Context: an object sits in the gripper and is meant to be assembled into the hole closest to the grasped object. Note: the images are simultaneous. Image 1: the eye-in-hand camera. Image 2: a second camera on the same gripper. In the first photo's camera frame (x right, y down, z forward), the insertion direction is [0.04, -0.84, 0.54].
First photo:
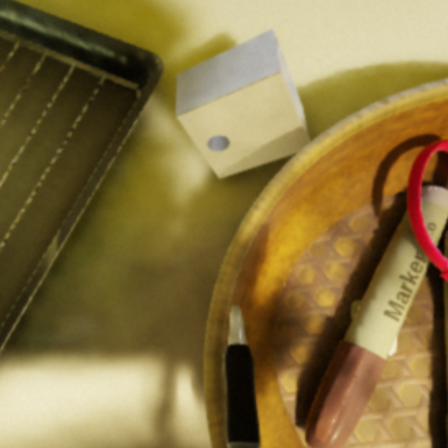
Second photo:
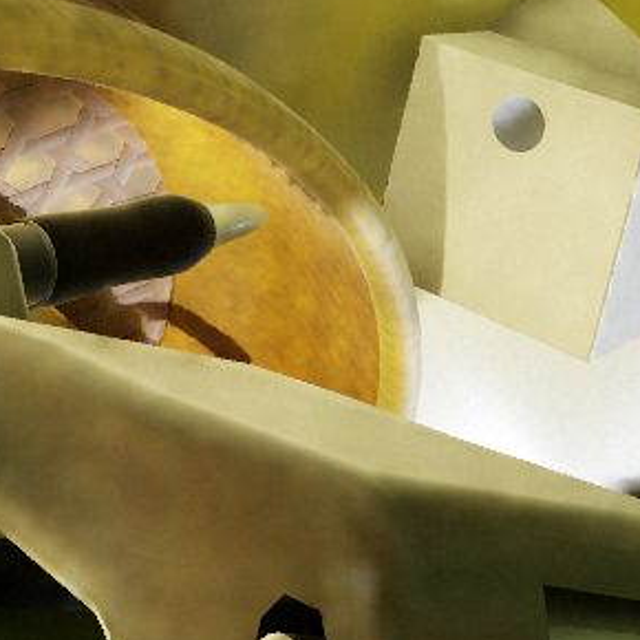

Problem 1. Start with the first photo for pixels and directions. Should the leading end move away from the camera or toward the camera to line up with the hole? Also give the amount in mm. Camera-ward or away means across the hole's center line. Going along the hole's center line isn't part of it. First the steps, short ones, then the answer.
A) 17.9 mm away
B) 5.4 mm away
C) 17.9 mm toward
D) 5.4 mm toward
The first photo: leading end at (235, 306), hole at (218, 143)
The second photo: leading end at (260, 215), hole at (518, 123)
Let g be the gap along the axis, d the offset away from the first photo's camera, and s the offset to the right in the first photo
s ≈ 3.4 mm
In the first photo it looks 61.5 mm out along the axis: 0.7 g + 0.71 d - 0.01 s = 61.5
In the second photo it looks 6.3 mm across the axis (down is positive): -0.75 d + 0.66 s = 6.3
Solving: g = 93.4 mm, d = -5.4 mm
Final answer: B
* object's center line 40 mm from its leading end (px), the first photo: (242, 417)
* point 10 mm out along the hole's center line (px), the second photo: (496, 128)
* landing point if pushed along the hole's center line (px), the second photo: (529, 154)
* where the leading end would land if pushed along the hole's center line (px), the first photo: (224, 135)
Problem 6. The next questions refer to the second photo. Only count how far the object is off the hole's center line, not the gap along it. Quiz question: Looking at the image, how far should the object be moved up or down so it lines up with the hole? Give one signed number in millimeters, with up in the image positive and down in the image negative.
+6.3 mm
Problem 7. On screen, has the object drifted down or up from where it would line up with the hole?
Down
